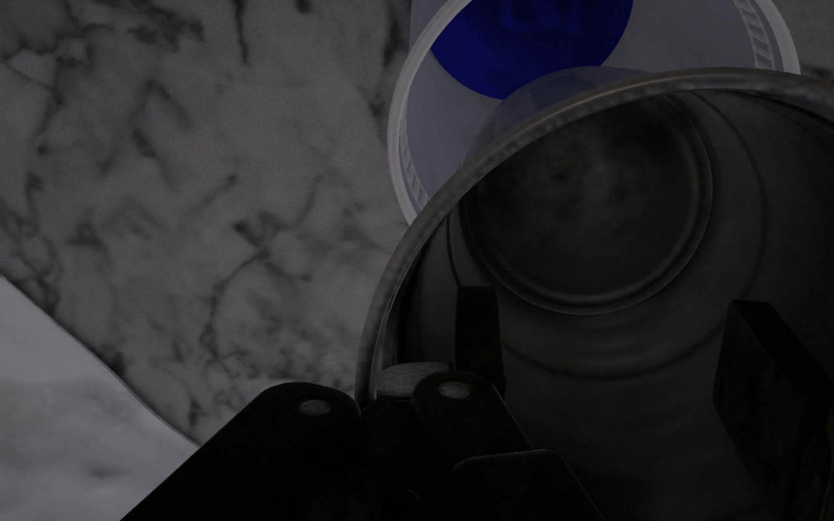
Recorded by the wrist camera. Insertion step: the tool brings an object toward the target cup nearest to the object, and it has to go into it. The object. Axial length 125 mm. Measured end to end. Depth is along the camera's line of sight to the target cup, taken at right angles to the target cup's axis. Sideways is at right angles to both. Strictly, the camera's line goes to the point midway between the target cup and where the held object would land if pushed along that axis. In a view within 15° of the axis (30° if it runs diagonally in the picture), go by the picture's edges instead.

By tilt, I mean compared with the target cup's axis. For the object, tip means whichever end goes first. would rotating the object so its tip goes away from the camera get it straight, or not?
no

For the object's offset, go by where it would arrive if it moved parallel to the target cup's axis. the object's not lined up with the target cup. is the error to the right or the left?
to the left
